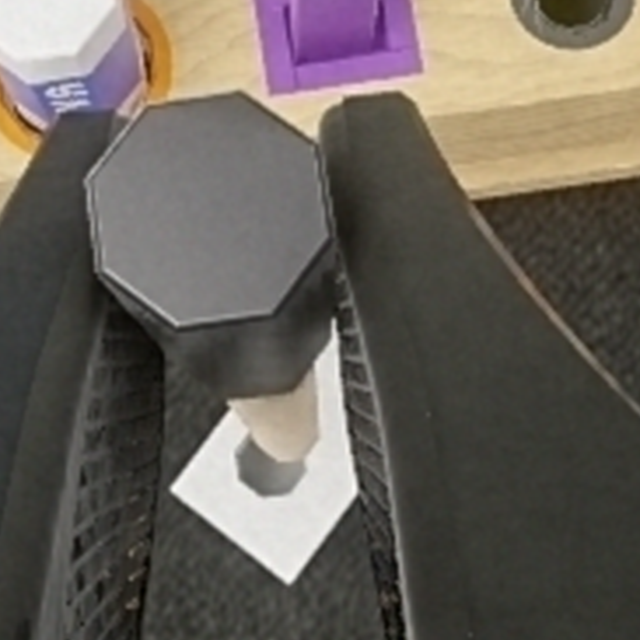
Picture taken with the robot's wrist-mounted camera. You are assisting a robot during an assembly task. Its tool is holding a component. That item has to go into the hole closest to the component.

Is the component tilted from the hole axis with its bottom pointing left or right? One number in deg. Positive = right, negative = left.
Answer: 1
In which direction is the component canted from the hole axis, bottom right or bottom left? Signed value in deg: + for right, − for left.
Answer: 1
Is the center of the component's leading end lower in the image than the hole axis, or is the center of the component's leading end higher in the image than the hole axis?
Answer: higher
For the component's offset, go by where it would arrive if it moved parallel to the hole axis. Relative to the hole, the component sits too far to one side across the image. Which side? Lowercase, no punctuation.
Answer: right
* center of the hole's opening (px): [270, 461]
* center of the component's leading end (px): [288, 430]
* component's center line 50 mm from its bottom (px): [278, 403]
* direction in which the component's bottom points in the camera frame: [0.14, 0.24, 0.96]
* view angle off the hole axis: 3 degrees
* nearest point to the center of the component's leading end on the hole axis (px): [268, 452]
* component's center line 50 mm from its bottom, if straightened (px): [287, 401]
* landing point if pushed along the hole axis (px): [288, 441]
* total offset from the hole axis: 4.9 mm
